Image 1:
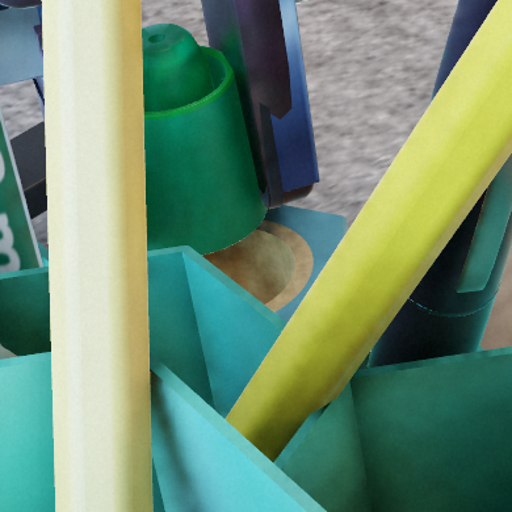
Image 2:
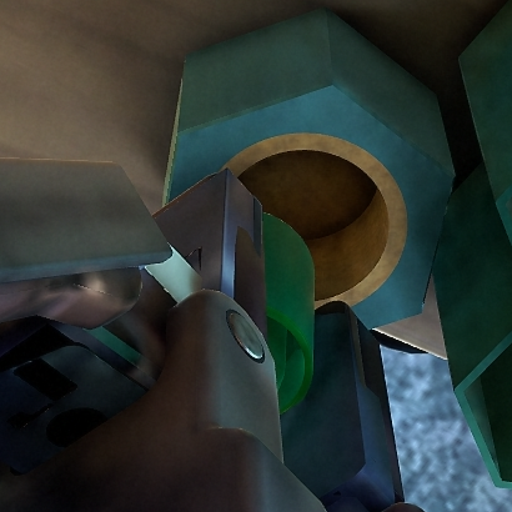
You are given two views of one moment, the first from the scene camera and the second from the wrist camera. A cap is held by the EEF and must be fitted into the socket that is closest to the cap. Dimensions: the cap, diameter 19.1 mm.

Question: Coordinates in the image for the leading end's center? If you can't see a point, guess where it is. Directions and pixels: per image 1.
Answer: (195, 216)

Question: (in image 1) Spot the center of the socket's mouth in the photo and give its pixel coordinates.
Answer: (212, 274)

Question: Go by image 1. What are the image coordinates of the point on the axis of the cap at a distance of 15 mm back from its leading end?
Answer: (174, 118)

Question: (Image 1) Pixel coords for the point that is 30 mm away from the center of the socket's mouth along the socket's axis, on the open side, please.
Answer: (170, 70)

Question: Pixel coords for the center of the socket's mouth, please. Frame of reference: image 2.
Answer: (303, 227)

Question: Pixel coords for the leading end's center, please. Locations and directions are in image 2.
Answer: (236, 275)

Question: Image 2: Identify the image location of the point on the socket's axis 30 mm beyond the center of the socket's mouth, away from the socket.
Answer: (309, 360)

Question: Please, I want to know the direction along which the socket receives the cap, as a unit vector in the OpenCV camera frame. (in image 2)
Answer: [-0.03, -0.42, 0.90]

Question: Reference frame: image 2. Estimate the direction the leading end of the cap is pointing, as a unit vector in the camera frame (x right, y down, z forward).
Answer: [-0.04, -0.43, 0.90]

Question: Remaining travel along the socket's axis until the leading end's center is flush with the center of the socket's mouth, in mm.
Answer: 3.0 mm

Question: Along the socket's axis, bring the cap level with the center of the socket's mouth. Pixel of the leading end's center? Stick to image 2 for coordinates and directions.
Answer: (237, 263)

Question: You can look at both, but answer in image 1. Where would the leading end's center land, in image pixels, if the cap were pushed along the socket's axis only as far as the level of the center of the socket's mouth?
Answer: (199, 235)

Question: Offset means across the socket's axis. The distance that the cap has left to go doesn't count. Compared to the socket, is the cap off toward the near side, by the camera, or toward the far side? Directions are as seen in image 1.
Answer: Toward the far side, 9.6 mm.

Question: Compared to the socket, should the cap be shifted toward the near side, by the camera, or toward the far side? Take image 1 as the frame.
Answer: Toward the near side, 9.6 mm.

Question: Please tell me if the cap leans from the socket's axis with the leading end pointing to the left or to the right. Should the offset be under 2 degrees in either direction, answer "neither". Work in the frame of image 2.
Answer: neither
